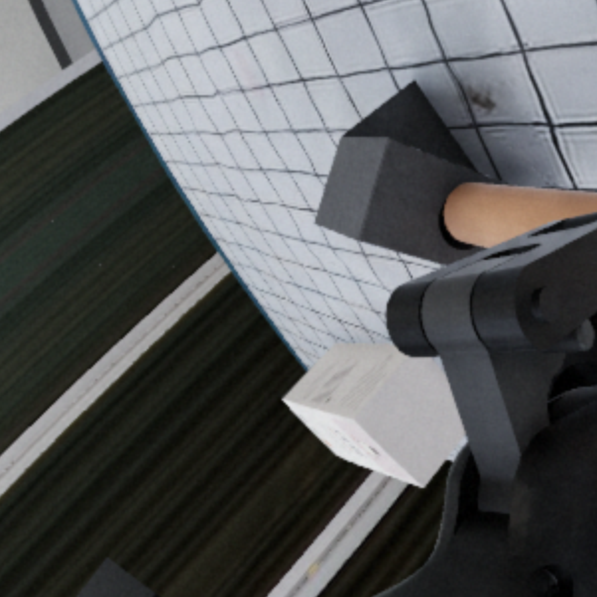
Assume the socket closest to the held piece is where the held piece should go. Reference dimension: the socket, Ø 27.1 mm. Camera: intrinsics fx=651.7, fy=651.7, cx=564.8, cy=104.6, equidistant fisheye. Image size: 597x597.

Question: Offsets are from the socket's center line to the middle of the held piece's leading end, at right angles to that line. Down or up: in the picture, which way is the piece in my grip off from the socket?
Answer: up
